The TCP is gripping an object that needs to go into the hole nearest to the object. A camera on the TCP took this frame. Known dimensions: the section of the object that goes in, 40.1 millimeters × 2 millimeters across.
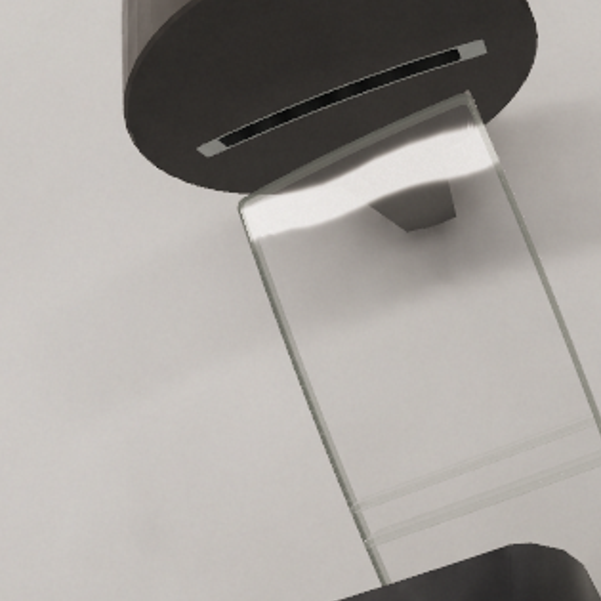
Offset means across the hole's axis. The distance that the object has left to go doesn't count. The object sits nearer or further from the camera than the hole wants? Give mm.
Nearer, 1.8 mm.
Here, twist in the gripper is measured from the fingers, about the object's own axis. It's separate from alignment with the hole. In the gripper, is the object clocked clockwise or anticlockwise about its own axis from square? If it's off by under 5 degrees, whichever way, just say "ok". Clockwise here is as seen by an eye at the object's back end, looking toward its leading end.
ok
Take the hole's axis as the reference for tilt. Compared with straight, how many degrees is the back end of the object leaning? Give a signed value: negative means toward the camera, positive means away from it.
+7°
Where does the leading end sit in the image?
[348, 146]
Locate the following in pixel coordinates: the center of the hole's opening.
[335, 96]
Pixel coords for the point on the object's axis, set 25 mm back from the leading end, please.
[404, 293]
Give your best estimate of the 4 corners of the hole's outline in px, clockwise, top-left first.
[217, 139], [457, 47], [461, 59], [227, 147]
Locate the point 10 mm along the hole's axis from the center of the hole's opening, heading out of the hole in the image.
[346, 146]
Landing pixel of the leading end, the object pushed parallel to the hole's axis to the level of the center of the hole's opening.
[335, 89]
